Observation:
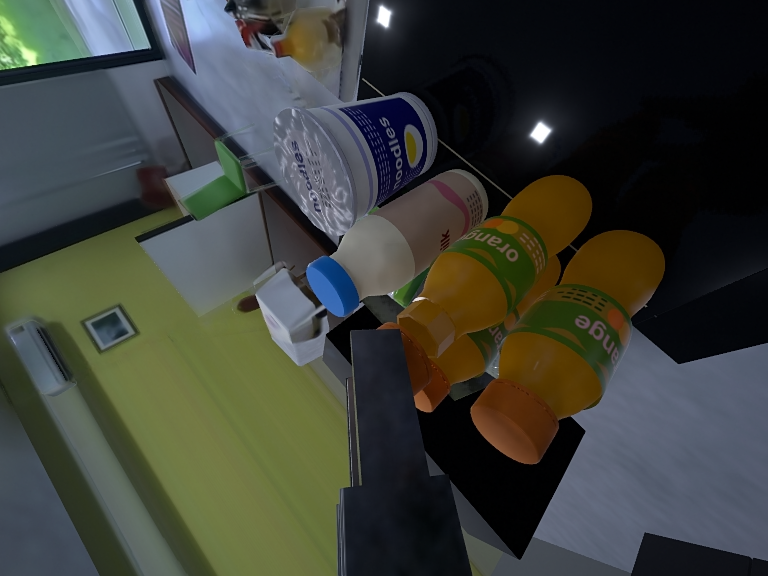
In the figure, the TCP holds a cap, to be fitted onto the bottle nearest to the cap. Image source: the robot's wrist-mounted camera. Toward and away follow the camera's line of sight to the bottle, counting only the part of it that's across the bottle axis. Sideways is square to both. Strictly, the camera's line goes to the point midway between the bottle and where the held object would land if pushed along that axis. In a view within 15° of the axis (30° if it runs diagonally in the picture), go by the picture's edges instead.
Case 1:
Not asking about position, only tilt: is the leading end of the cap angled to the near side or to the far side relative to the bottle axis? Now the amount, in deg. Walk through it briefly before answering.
If it were straight, the cap would be seen about 67° from end-on
It's seen about 63° from end-on
Its tail end leans 67 - 63 = 4° to the near side, so its leading end points to the far side
Final answer: far side, 4°
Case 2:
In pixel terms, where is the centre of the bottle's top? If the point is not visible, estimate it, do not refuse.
(416, 336)
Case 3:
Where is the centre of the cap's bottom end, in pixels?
(405, 353)
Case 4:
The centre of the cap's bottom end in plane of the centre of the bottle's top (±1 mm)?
no
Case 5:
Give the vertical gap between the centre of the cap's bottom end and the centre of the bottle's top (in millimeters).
10.7 mm
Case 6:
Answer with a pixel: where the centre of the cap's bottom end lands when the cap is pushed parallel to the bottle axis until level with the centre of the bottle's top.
(420, 338)
